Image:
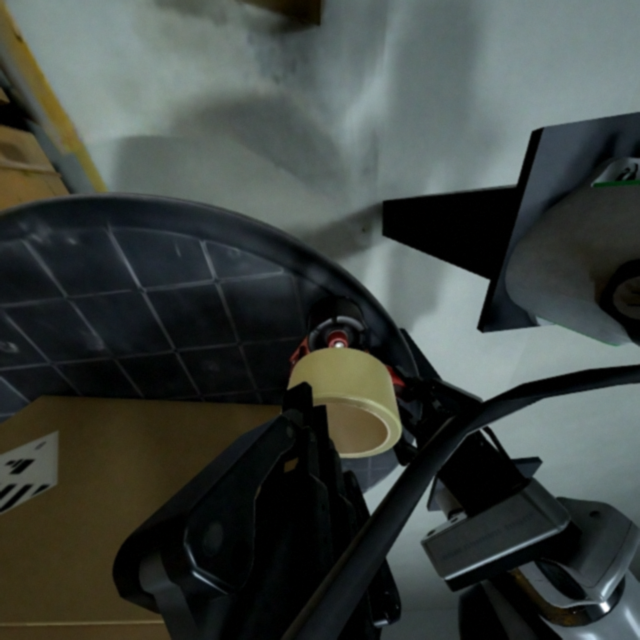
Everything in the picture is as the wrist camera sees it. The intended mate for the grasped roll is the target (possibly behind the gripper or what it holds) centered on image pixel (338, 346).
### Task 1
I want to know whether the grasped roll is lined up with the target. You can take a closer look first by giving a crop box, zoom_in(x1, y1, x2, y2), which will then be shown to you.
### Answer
zoom_in(270, 310, 410, 450)
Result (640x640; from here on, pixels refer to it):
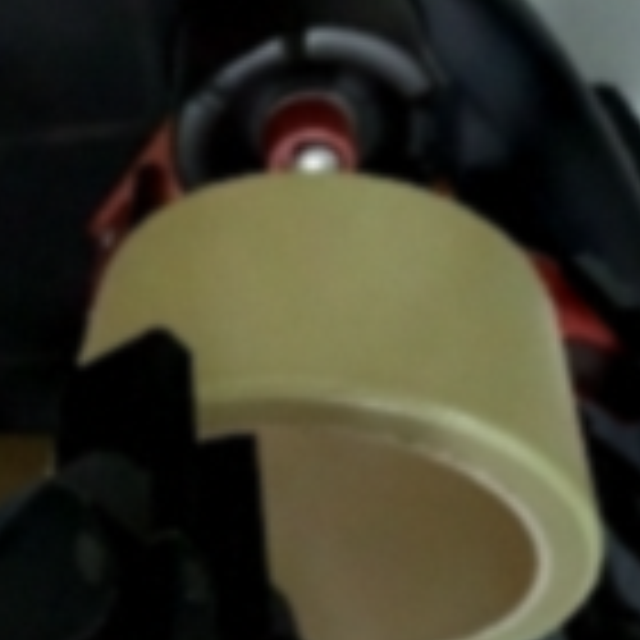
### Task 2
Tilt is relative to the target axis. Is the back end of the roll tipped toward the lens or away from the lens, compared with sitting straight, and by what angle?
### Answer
Away from the lens, 5°
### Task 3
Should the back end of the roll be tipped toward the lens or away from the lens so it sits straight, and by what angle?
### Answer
Toward the lens, 5°
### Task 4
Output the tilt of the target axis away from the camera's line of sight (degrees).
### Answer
37°
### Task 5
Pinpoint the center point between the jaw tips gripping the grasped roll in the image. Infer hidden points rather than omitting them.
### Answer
[161, 388]
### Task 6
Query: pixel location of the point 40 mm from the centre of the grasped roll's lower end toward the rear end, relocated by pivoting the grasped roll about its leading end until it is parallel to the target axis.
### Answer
[344, 497]
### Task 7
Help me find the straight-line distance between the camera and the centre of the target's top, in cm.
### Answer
24.2 cm
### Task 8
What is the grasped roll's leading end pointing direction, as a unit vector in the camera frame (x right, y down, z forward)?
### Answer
[0.11, -0.57, 0.81]
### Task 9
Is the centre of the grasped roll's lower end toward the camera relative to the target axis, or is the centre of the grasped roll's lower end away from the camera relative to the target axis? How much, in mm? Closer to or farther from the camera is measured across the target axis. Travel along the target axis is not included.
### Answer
Away, 11.2 mm
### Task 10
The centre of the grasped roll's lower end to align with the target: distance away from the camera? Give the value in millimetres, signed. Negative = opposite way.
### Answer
-11.2
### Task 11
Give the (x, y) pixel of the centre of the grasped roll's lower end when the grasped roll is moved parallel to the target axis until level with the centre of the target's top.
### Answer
[301, 201]
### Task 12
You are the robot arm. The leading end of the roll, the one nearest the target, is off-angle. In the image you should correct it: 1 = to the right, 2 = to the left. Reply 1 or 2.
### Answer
2
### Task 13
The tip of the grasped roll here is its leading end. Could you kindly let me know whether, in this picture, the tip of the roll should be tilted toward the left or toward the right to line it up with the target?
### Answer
The tip should be tilted toward the left.
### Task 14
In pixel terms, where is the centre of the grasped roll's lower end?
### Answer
[320, 332]
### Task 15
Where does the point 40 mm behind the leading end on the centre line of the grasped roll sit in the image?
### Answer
[314, 510]
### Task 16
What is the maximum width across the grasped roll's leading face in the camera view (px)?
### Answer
454 px
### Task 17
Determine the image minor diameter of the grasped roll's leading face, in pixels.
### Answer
291 px
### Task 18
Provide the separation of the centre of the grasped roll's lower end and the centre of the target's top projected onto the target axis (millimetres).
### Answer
45.4 mm
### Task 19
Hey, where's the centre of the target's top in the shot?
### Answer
[311, 165]
